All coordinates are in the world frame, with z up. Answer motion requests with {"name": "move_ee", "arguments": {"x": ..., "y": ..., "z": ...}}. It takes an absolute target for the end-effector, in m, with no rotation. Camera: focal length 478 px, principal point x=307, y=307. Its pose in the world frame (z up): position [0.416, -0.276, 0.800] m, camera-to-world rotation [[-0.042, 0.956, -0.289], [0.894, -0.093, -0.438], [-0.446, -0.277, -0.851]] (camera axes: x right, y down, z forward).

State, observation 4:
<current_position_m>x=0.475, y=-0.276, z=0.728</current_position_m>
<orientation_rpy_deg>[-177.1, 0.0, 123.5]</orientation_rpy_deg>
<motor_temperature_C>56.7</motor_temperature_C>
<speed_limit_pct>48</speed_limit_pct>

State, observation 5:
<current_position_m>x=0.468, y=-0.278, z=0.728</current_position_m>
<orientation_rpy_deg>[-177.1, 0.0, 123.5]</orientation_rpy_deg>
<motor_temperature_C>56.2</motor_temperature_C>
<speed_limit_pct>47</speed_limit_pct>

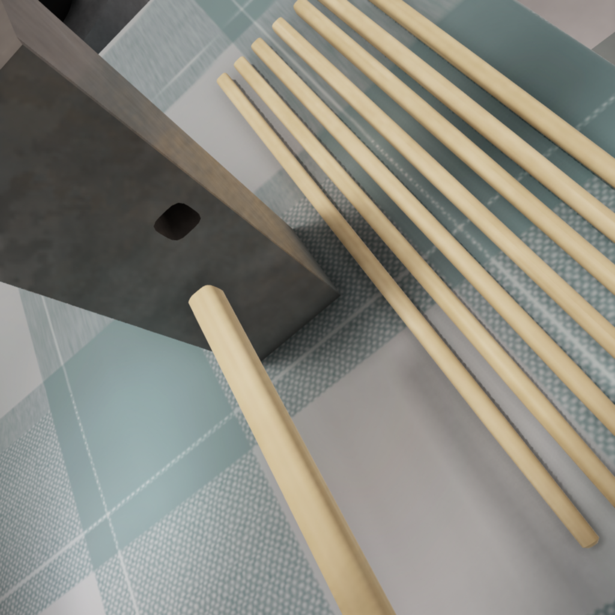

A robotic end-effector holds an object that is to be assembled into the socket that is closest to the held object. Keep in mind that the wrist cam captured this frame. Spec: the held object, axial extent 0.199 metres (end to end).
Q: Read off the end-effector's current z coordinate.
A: 0.728
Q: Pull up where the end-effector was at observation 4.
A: x=0.475, y=-0.276, z=0.728
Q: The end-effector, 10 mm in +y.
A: {"name": "move_ee", "arguments": {"x": 0.468, "y": -0.268, "z": 0.728}}
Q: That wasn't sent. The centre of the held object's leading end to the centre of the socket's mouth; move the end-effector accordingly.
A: {"name": "move_ee", "arguments": {"x": 0.452, "y": -0.286, "z": 0.729}}
